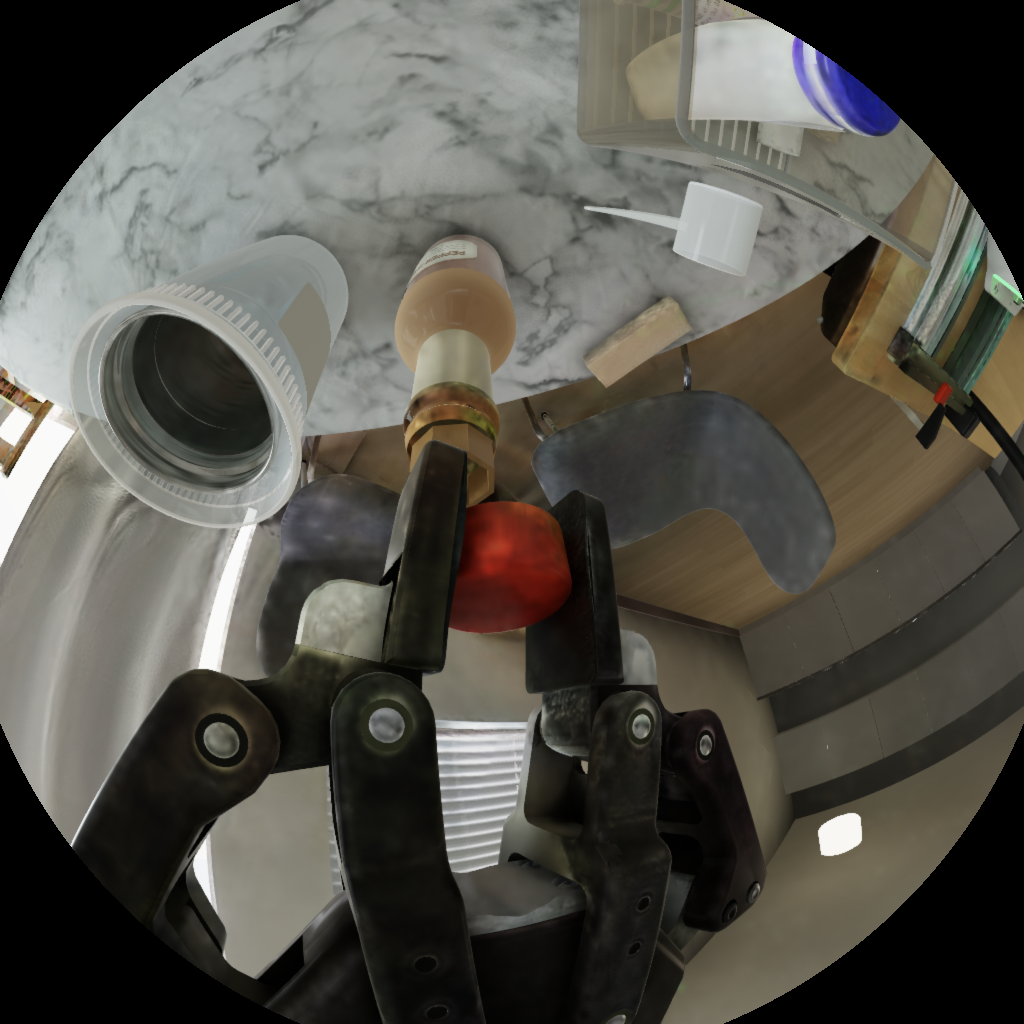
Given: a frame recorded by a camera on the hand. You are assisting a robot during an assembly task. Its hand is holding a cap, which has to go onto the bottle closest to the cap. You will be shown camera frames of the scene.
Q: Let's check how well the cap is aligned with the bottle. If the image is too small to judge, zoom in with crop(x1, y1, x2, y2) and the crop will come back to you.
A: crop(320, 360, 630, 670)
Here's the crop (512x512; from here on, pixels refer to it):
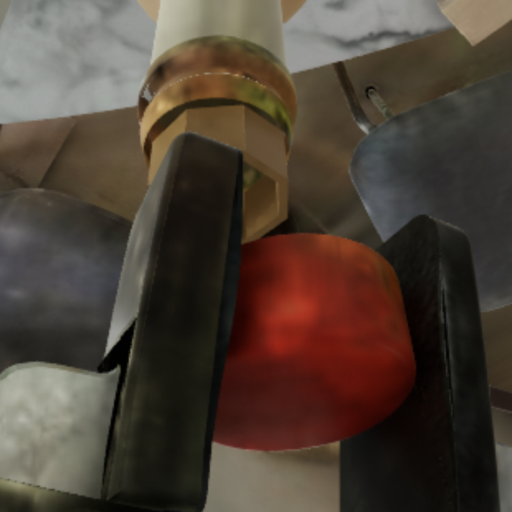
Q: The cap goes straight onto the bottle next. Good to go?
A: No. Swing the cap's tail end 7 degrees away from the camera, pivoting on its leading end. Move the cap 8.3 mm left and 5.0 mm away from the camera. Then slide it straight on.
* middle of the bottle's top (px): (219, 203)
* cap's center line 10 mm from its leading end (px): (299, 377)
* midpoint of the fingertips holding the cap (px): (300, 219)
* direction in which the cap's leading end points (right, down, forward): [-0.14, -0.70, 0.70]
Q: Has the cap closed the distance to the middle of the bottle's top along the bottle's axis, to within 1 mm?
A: no
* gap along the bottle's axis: 21.4 mm
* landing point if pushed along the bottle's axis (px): (277, 175)
